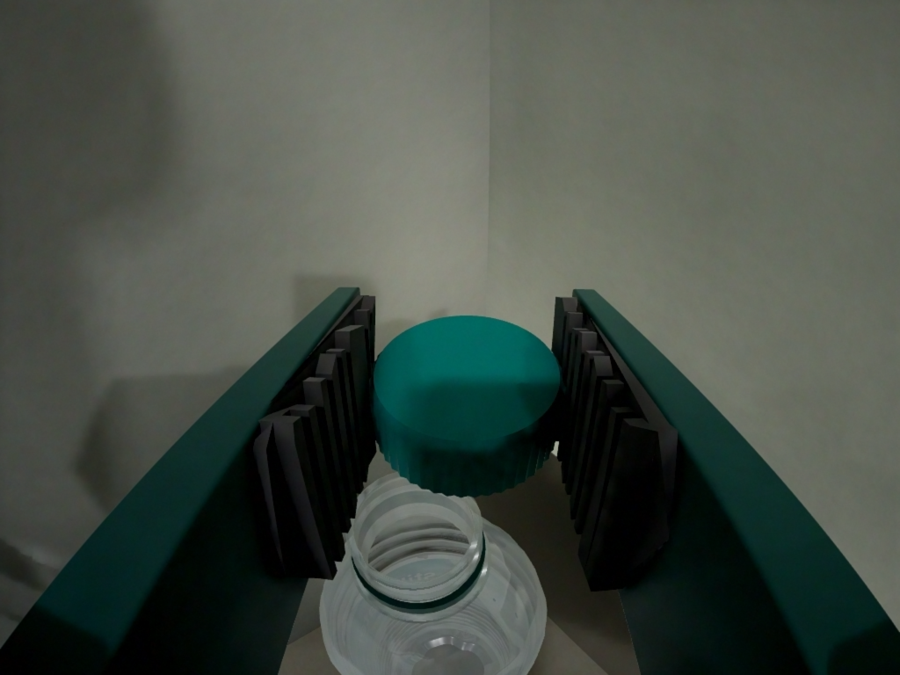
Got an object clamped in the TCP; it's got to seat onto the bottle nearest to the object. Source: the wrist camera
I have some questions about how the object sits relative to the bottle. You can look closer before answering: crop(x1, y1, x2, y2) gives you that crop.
crop(310, 270, 680, 640)
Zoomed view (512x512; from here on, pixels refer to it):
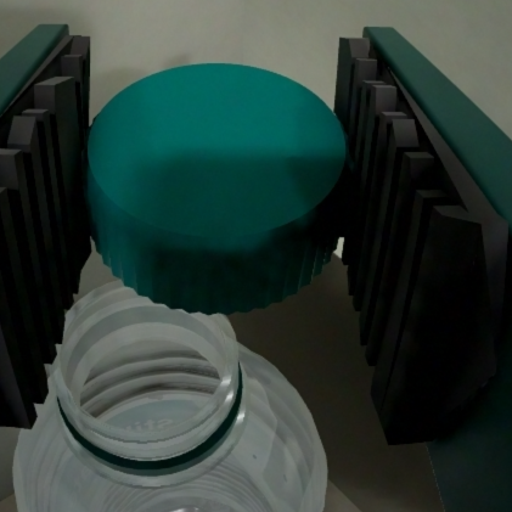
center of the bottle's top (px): (142, 351)
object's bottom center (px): (215, 208)
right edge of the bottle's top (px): (239, 343)
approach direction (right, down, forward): [0.02, 0.76, 0.65]
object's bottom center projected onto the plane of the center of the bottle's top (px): (215, 297)
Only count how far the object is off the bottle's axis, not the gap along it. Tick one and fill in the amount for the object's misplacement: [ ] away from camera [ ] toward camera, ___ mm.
Away from camera, 8.3 mm
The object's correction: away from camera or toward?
Toward the camera.
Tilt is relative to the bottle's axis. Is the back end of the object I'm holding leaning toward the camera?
No.
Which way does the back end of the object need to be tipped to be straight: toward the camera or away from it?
The back end needs to be tipped toward the camera.
